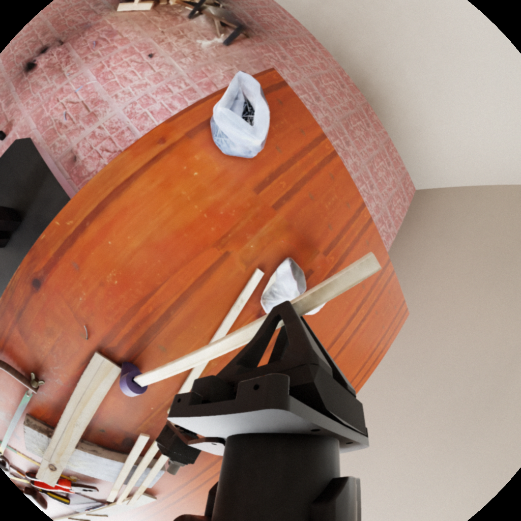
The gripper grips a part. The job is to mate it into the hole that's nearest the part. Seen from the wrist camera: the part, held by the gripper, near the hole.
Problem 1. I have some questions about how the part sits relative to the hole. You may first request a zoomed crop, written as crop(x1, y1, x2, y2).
crop(80, 340, 180, 440)
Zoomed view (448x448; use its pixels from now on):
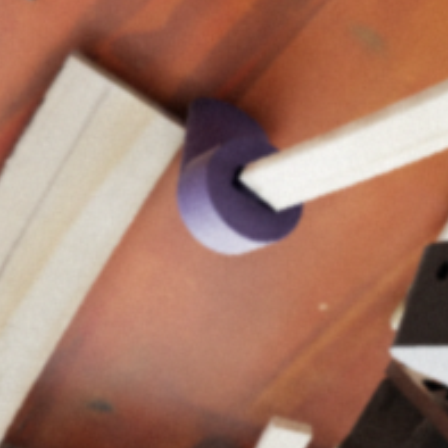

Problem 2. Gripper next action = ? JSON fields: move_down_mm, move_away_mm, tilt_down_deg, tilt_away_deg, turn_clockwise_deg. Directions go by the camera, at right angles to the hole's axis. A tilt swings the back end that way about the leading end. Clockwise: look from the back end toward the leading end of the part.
{"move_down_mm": -0.3, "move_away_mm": 0.4, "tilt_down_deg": -1, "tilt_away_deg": 0, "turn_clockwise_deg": -9}

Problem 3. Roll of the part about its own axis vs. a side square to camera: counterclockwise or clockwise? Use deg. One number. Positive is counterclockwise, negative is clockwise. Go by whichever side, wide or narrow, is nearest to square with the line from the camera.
30

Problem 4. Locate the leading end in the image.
[261, 187]

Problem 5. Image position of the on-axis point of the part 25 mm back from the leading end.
[300, 172]

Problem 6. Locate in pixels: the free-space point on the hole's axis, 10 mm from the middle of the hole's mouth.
[270, 182]

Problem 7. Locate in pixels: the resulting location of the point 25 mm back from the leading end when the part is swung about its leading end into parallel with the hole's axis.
[299, 170]

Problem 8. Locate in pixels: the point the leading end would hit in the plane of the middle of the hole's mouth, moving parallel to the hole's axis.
[256, 190]
